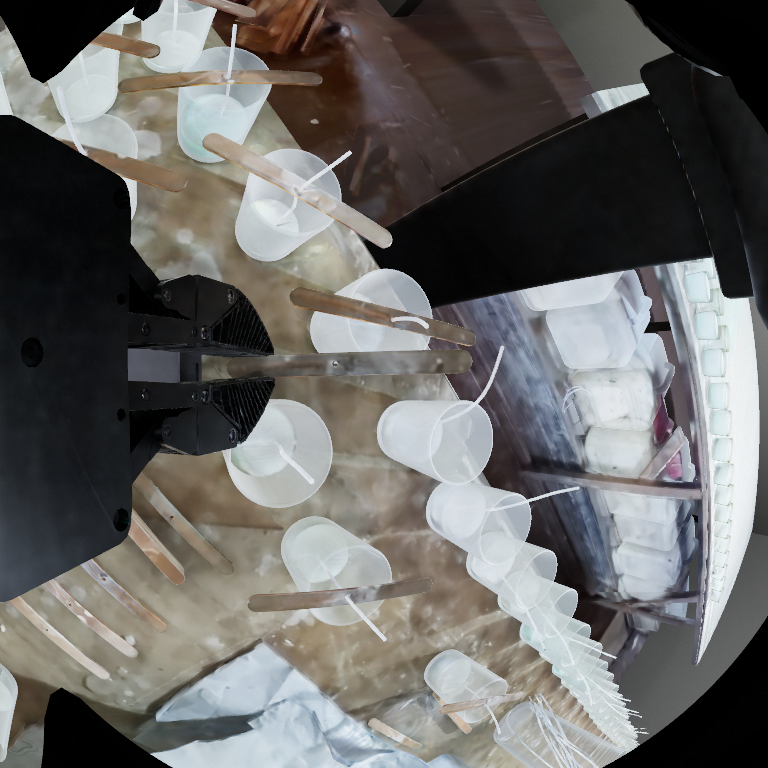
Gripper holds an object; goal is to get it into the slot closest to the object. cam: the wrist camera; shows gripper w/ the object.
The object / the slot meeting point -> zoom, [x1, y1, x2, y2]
[170, 270, 330, 430]
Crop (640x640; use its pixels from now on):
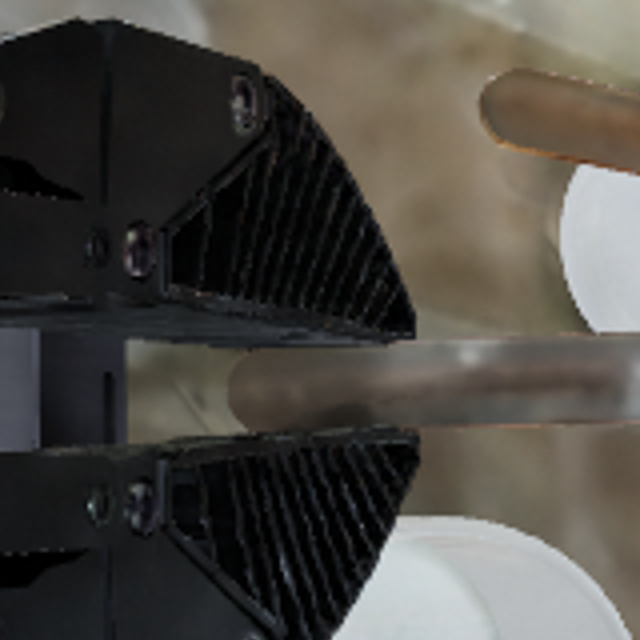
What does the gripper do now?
Tilt the object's back end 5.6 degrees away from the viewer, pivoting on its leading end. Move the object 3.2 mm toward the bottom of the picture and 1.6 mm toward the viewer. Then guide it straight in.
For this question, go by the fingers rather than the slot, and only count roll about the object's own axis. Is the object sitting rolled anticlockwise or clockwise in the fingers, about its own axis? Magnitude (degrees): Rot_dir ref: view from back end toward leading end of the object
Clockwise, 1.4 degrees
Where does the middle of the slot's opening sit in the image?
(108, 420)
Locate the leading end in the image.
(228, 391)
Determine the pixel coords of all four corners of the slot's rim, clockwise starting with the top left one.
(102, 373), (113, 373), (115, 467), (104, 468)
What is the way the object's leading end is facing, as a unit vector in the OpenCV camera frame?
[-0.99, 0.02, 0.10]
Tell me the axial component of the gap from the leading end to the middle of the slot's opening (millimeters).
16.5 mm
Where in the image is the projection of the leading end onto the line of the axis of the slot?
(223, 417)
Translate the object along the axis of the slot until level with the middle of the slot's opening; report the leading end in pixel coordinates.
(113, 395)
